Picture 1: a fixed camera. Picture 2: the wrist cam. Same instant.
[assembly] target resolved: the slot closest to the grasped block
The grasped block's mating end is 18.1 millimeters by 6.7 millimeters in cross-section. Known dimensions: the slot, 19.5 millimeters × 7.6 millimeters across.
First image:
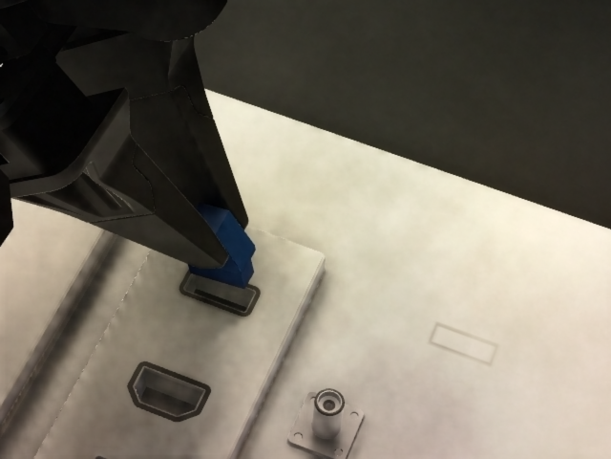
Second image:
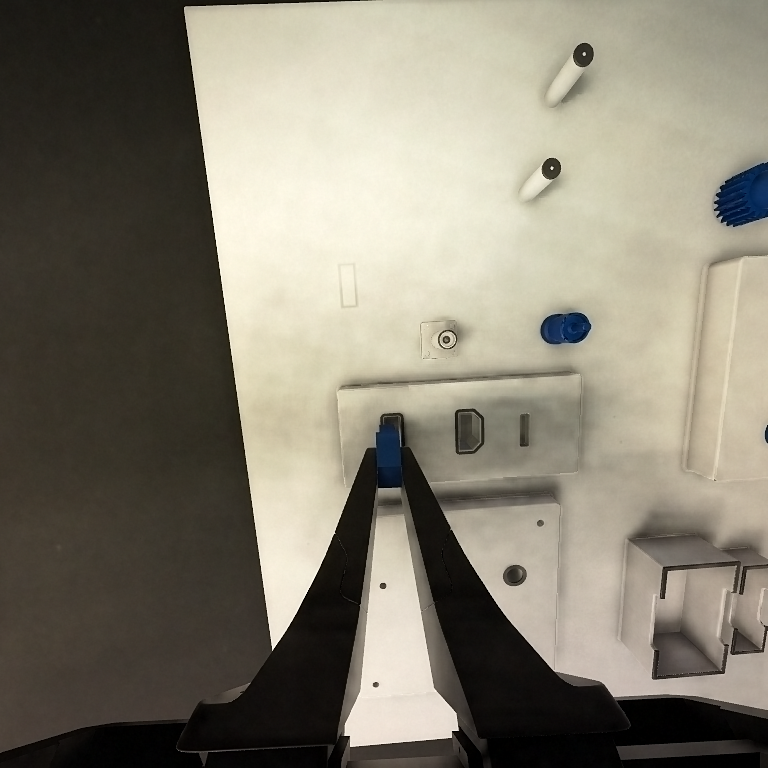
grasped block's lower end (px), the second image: [387, 442]
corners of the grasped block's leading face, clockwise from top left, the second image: [379, 424], [394, 424], [394, 458], [380, 459]
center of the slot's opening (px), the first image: [219, 290]
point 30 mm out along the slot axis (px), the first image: [219, 234]
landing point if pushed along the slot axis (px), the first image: [222, 281]
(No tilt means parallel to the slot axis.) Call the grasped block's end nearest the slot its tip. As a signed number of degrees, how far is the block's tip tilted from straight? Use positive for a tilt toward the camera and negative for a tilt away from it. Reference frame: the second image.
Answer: +10°
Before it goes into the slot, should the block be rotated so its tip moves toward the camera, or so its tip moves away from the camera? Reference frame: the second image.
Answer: It should be rotated so its tip moves away from the camera.
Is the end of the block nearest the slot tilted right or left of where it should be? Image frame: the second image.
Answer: right
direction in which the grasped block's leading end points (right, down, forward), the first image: [0.12, 0.62, 0.78]
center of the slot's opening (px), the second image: [392, 436]
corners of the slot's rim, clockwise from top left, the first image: [195, 269], [255, 291], [245, 311], [184, 289]
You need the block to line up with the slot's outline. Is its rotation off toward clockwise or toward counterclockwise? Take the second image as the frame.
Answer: It's off toward clockwise.
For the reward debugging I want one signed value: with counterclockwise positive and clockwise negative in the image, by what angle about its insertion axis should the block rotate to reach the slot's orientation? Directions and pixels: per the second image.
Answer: 2°
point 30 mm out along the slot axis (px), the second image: [397, 463]
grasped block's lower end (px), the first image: [222, 272]
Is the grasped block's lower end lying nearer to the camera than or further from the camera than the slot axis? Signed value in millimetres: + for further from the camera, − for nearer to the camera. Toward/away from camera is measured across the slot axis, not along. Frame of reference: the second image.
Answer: 0.3
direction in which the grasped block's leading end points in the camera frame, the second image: [-0.03, -0.32, 0.95]
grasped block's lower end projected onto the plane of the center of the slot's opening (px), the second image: [386, 438]
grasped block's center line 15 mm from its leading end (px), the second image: [388, 460]
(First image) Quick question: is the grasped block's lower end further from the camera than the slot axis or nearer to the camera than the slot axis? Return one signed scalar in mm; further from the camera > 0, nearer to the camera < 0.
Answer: 3.0
